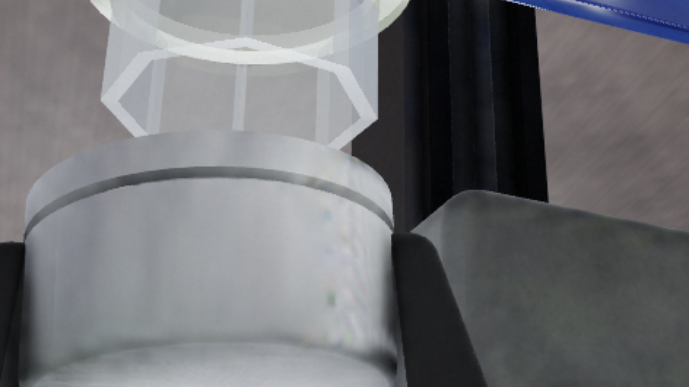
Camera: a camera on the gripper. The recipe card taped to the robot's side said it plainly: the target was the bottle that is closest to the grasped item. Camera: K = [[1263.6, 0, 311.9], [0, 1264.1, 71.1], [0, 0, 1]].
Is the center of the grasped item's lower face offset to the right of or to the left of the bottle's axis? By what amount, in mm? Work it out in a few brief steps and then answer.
Leading end at [211, 212], bottle at [238, 109]
Gap along the axis ≈ 10.2 mm
Pushed straight on, it lands at [218, 107]
Its miss has a component of 19.9 px to the left
Scale that way ≈ 11.21 px/mm
Offset = 19.9 / 11.21 = 1.8 mm
Answer: left, 1.8 mm
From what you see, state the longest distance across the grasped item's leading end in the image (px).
365 px
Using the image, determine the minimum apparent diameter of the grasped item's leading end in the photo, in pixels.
146 px
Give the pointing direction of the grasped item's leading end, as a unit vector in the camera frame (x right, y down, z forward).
[-0.04, -0.87, 0.49]
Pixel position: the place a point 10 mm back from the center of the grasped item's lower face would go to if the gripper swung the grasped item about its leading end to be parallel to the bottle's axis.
[202, 325]
